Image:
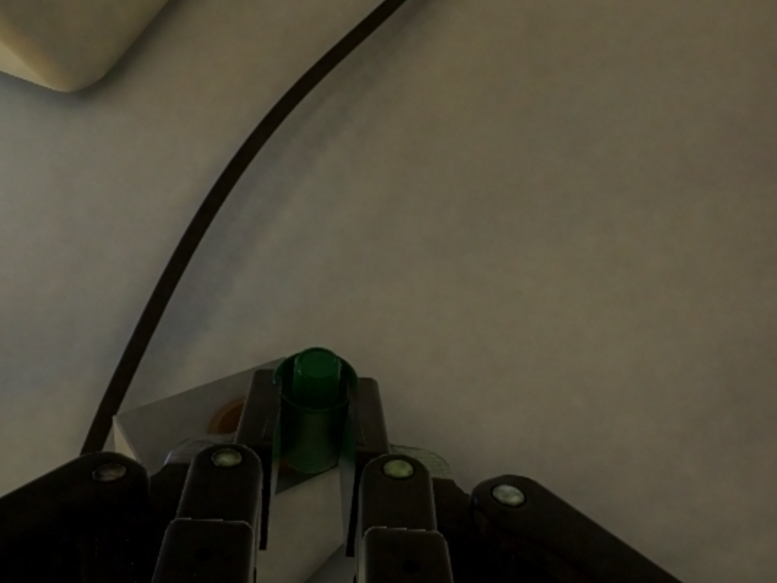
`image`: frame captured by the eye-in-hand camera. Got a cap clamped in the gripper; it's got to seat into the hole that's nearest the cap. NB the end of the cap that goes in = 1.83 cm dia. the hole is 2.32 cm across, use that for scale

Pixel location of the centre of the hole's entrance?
(265, 432)
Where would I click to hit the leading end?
(309, 446)
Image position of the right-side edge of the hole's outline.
(312, 435)
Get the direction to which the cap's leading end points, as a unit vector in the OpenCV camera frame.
[-0.10, 0.81, 0.57]
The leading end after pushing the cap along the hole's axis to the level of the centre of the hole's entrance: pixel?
(308, 454)
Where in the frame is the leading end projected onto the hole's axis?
(265, 423)
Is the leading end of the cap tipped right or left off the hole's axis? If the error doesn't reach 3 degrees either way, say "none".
none
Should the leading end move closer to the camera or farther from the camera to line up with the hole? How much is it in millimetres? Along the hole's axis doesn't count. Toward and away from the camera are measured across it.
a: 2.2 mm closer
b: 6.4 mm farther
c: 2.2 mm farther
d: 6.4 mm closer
b
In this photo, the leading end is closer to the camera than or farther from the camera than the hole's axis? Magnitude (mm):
6.4 mm closer
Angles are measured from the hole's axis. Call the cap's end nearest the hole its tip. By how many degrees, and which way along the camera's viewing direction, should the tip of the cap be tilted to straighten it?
4° toward the camera
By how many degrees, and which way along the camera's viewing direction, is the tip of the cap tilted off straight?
4° away from the camera
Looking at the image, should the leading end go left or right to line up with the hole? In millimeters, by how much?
10.9 mm left
